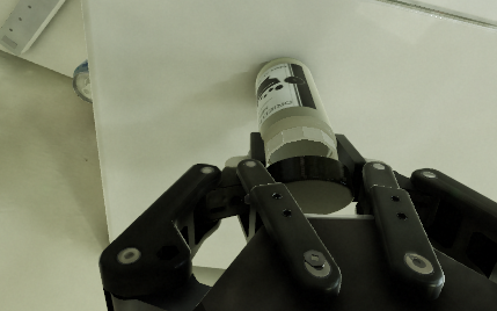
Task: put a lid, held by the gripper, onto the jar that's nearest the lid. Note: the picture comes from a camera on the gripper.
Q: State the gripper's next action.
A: Tilt the lid's back end 5° right and 14° towards the camera, pivoting on its leading end. Shift the lid 2.7 mm towards the camera. Then slide it straight on.
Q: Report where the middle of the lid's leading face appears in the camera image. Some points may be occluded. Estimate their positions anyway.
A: (303, 178)
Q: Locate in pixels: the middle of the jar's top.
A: (301, 166)
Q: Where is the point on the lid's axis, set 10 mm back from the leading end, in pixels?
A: (305, 197)
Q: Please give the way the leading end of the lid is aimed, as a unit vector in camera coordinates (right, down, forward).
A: [0.02, -0.79, 0.61]
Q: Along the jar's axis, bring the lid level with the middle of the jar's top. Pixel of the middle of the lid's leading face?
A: (301, 169)
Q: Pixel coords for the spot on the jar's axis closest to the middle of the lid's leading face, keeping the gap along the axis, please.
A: (303, 175)
